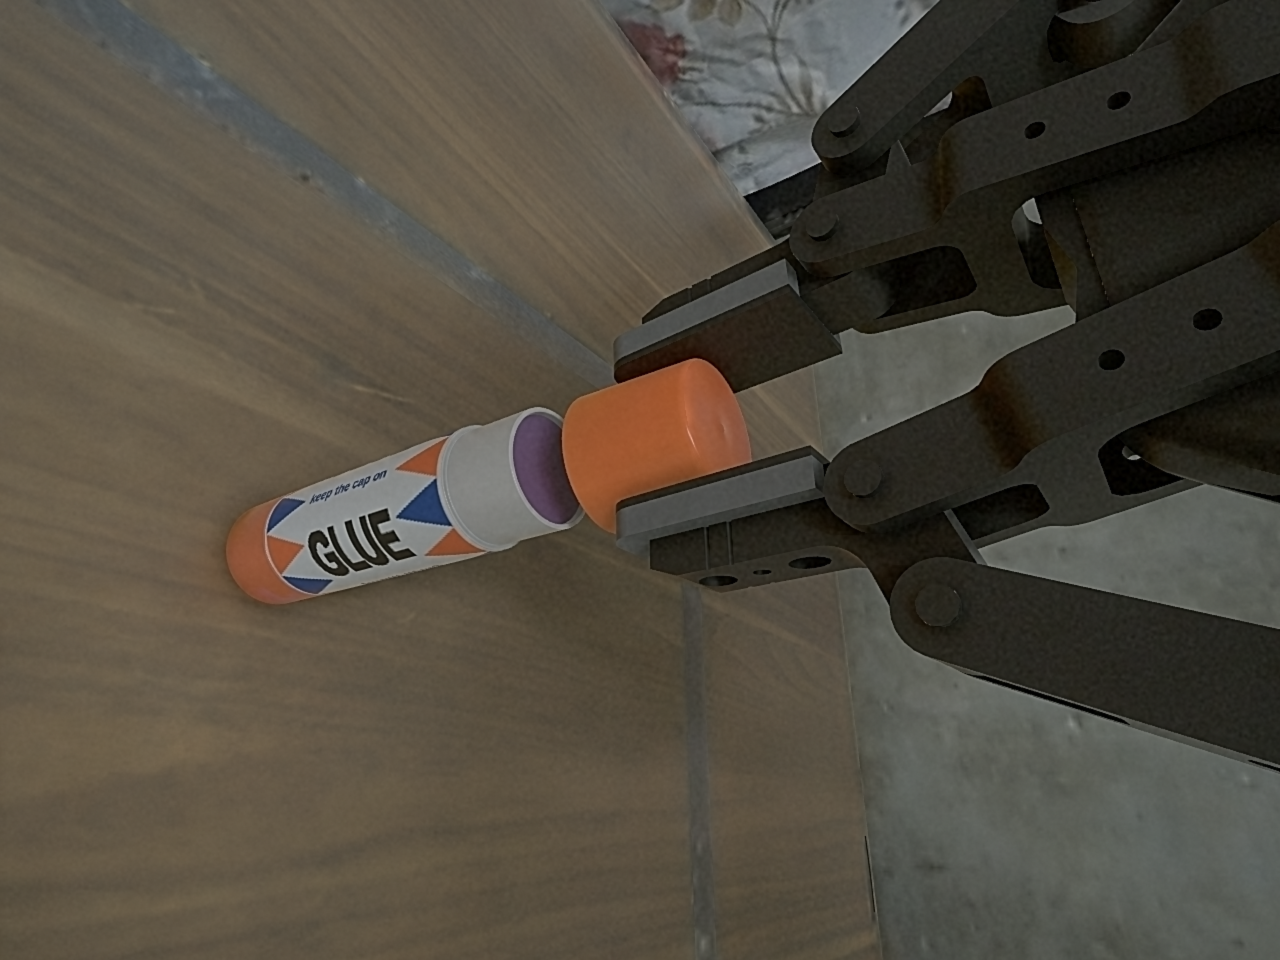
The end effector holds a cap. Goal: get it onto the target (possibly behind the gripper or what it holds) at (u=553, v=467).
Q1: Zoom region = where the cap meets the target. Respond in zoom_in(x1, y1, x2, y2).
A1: zoom_in(410, 270, 780, 640)
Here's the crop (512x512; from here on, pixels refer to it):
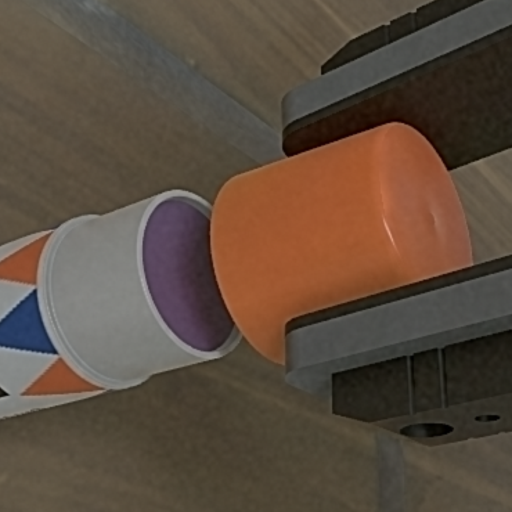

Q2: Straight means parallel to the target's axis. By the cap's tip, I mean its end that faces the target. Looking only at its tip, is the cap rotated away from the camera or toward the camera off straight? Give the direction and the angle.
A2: Toward the camera, 2°

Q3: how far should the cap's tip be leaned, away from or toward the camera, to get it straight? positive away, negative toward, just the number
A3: +2°
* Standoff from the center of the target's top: 11.4 mm
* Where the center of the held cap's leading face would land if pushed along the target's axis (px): [206, 288]
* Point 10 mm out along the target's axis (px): [254, 255]
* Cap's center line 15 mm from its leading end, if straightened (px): [362, 241]

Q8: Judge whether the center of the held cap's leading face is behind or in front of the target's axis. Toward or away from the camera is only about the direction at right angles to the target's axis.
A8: Behind

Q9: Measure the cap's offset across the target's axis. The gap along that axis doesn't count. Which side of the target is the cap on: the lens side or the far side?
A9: the far side
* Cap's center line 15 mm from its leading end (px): [364, 239]
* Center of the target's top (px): [198, 273]
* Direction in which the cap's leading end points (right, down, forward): [-0.84, 0.24, 0.48]
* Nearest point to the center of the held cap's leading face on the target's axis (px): [262, 253]
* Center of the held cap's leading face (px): [270, 269]
